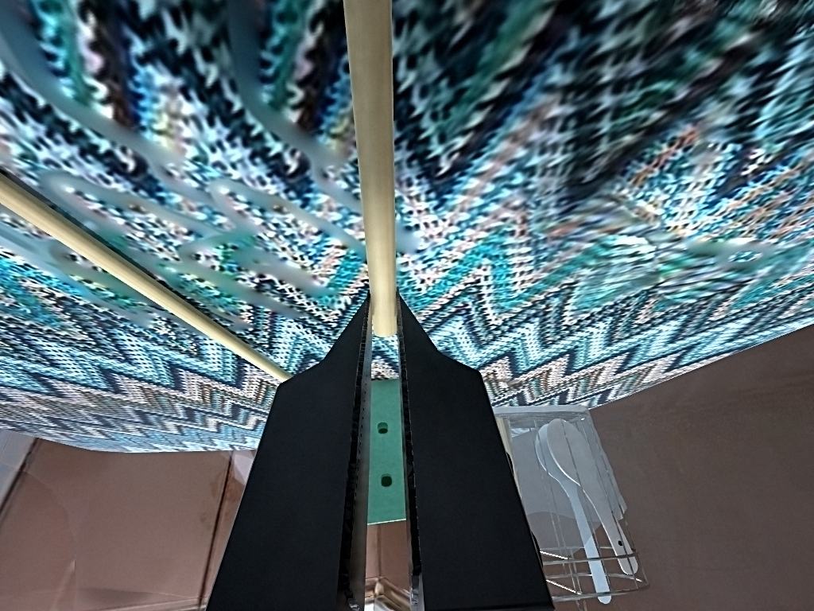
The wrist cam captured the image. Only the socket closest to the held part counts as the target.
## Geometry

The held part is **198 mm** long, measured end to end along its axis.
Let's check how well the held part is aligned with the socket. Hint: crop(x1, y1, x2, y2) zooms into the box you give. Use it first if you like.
crop(230, 210, 510, 490)
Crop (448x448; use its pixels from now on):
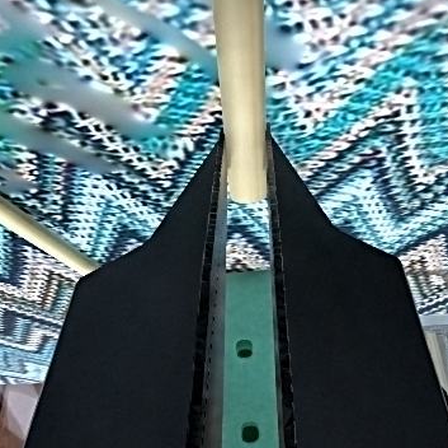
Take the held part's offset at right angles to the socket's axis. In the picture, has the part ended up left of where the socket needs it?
No
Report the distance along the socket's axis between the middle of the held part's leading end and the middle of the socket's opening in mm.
Can't tell exactly when looking along the axis: probably 139 to 164 mm. A side view would help.
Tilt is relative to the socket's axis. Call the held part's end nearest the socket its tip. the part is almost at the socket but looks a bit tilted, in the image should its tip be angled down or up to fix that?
its tip should be angled up.
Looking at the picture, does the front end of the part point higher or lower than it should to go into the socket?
lower
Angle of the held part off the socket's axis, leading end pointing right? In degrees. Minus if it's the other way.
2.0
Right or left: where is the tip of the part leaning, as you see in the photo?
right
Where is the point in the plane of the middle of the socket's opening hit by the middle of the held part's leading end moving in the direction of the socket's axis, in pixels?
(252, 364)
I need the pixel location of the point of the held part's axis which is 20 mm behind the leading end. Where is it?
(243, 94)
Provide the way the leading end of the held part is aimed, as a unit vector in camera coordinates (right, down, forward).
[-0.01, 0.74, 0.67]
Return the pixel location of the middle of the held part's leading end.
(248, 193)
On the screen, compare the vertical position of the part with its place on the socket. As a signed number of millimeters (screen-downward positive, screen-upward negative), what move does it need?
-6.2 mm
